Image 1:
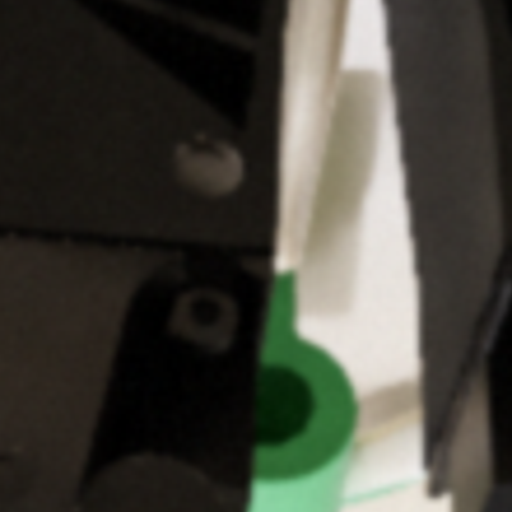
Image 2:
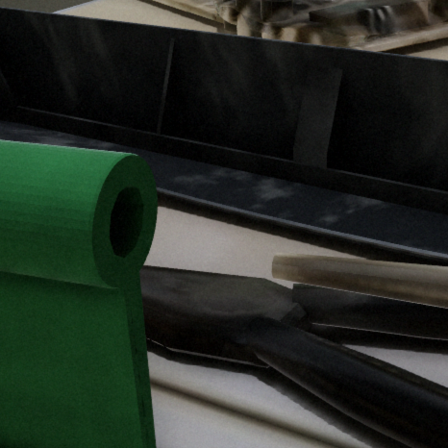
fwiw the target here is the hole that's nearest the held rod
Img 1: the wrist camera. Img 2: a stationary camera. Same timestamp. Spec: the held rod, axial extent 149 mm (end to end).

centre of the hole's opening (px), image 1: (267, 404)
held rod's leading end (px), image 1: (282, 256)
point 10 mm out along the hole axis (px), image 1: (272, 361)
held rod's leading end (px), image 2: (276, 265)
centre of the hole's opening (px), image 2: (127, 220)
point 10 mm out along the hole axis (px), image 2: (182, 228)
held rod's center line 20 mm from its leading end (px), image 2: (403, 281)
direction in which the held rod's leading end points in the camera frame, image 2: [-0.93, -0.06, 0.36]
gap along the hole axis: 25.7 mm
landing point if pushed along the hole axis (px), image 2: (128, 244)
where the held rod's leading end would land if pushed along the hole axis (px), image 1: (270, 375)
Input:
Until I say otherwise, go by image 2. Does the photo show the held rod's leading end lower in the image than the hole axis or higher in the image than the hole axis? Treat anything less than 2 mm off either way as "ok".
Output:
lower
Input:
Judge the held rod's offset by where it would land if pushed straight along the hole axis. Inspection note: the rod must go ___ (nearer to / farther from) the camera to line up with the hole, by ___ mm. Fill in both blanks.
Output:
Nearer to, 1.9 mm
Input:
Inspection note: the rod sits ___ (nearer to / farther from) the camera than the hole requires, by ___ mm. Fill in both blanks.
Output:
Farther from, 1.9 mm
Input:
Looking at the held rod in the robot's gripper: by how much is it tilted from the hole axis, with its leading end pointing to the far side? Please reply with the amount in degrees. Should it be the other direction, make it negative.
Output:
1.9
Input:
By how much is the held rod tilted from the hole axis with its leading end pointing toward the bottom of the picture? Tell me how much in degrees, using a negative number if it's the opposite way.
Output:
0.7
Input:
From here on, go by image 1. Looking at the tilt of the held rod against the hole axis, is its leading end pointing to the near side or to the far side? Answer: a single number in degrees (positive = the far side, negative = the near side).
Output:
1.5
